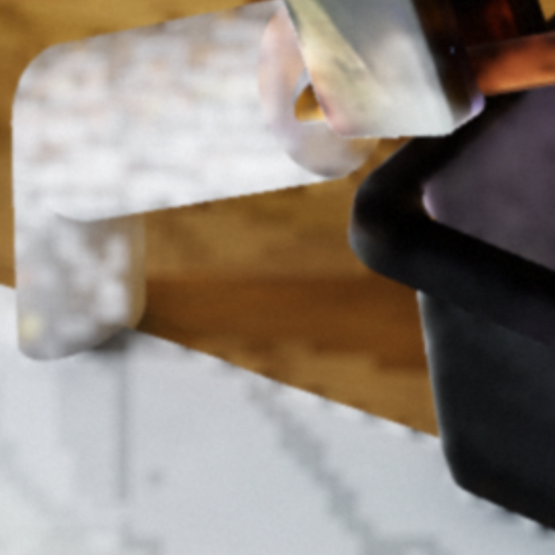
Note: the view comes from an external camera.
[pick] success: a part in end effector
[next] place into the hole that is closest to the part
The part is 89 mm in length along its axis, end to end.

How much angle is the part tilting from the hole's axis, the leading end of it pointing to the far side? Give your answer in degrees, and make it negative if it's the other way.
0
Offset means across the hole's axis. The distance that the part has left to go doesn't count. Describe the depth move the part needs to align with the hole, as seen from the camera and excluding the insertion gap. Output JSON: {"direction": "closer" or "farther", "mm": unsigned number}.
{"direction": "farther", "mm": 4}
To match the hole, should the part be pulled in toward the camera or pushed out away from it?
Pushed out
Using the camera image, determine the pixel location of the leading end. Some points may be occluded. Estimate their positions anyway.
(315, 98)
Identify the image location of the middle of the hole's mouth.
(323, 85)
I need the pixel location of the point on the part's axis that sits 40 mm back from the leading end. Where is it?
(531, 62)
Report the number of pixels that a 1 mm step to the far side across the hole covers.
4.9
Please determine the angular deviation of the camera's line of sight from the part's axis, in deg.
47°
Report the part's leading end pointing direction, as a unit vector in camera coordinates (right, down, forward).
[-0.72, 0.12, 0.68]
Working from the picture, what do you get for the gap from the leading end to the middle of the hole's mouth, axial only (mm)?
2 mm
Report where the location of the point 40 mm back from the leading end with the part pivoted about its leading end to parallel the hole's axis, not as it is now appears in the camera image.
(530, 58)
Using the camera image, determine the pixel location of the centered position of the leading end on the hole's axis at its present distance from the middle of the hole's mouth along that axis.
(333, 83)
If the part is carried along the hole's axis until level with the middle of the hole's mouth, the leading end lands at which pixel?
(305, 100)
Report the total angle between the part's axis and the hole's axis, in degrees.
1°
